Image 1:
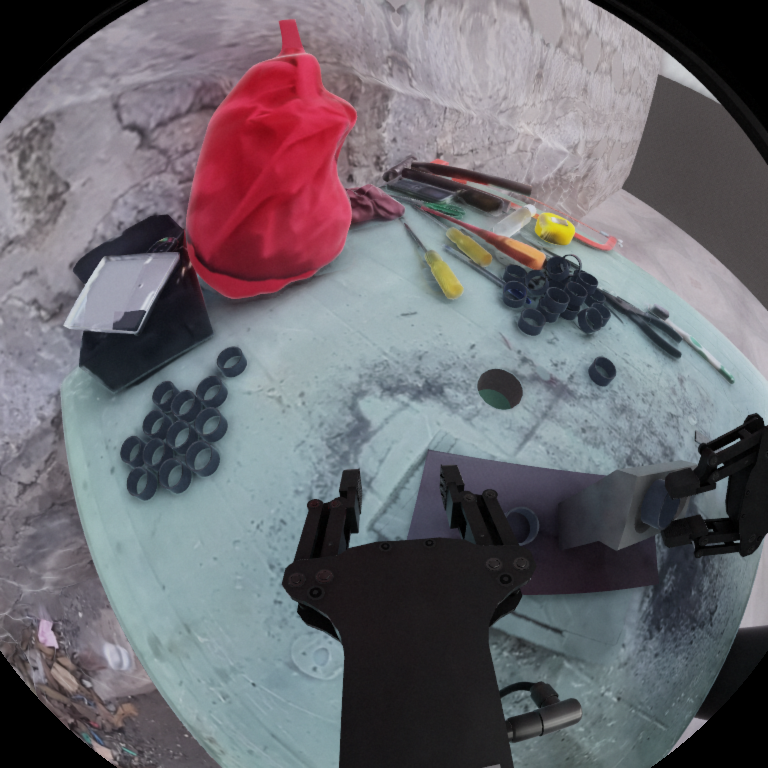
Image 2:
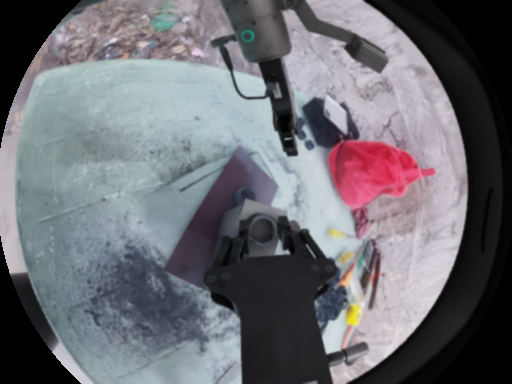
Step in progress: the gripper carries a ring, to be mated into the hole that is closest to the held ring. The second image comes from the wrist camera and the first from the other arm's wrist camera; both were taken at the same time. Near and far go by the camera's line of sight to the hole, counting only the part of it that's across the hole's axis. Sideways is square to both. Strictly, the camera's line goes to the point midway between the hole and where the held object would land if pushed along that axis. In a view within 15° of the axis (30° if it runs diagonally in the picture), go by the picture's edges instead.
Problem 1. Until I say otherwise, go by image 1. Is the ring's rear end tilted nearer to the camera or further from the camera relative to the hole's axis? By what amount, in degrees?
0 degrees
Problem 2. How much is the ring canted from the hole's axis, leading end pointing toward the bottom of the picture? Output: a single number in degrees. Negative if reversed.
0
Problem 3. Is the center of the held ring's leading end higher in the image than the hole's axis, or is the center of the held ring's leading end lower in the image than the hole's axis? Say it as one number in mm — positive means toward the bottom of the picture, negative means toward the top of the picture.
-6.0
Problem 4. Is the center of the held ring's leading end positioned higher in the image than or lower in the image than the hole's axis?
higher
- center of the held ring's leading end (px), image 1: (653, 501)
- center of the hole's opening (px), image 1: (649, 509)
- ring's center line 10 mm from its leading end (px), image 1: (664, 505)
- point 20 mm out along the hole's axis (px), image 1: (672, 519)
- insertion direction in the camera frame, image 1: [-0.19, -0.04, 0.98]
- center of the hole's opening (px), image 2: (258, 227)
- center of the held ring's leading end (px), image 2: (263, 230)
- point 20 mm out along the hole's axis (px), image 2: (259, 224)
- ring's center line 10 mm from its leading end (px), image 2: (263, 229)
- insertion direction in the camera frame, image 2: [-0.01, 0.33, 0.94]
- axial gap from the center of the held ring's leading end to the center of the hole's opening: 0.3 mm
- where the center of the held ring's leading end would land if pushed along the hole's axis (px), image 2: (263, 230)
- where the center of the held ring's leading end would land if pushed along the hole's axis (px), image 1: (652, 501)
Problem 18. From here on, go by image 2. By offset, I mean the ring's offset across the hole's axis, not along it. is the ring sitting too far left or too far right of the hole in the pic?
too far right
